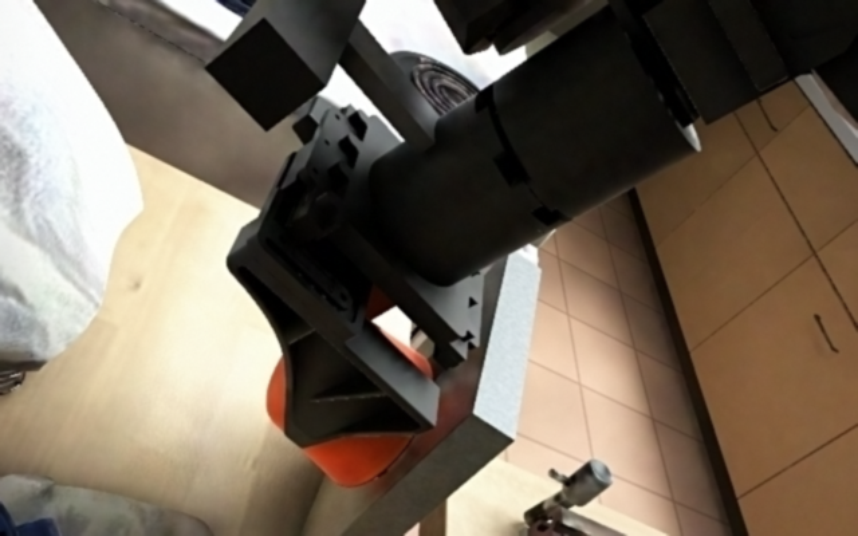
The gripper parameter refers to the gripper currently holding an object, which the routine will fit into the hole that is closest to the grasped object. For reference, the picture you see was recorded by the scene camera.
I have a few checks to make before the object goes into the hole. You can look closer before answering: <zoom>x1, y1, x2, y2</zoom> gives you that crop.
<zoom>270, 226, 580, 536</zoom>
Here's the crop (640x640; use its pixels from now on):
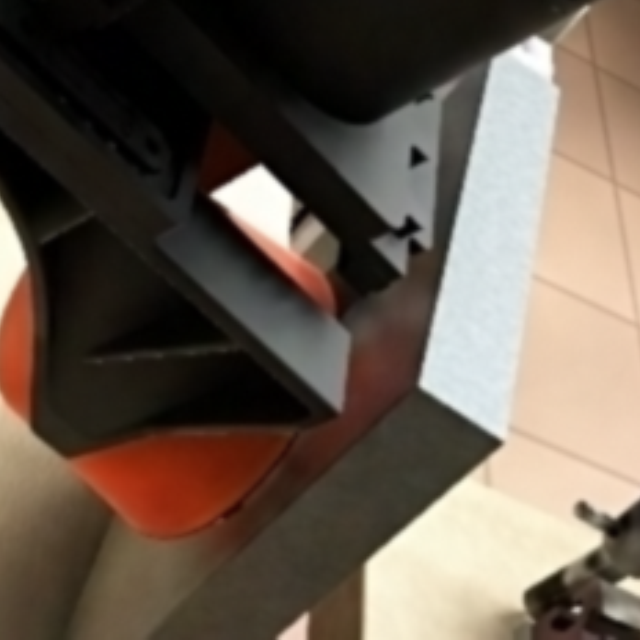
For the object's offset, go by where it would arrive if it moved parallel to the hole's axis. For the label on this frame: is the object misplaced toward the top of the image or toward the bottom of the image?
Bottom
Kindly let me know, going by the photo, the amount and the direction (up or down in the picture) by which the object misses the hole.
Down, 12.0 mm
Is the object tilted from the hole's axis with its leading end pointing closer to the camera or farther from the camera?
farther
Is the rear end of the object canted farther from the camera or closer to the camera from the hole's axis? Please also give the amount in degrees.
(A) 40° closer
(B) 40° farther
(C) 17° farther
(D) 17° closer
D
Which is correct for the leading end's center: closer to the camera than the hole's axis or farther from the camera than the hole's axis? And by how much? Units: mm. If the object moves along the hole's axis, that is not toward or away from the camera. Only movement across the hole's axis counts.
Can't tell exactly from this view: probably between 10.0 mm closer and 2.0 mm farther. A closer look or another angle would help.
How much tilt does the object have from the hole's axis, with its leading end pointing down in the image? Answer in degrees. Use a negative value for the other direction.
+2
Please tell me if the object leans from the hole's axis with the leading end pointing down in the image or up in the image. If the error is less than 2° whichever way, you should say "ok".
down
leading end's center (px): (226,395)
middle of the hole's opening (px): (292,376)
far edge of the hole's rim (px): (261,359)
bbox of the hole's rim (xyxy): [201, 239, 386, 522]
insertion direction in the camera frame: [0.82, 0.55, 0.16]
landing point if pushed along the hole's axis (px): (265,420)
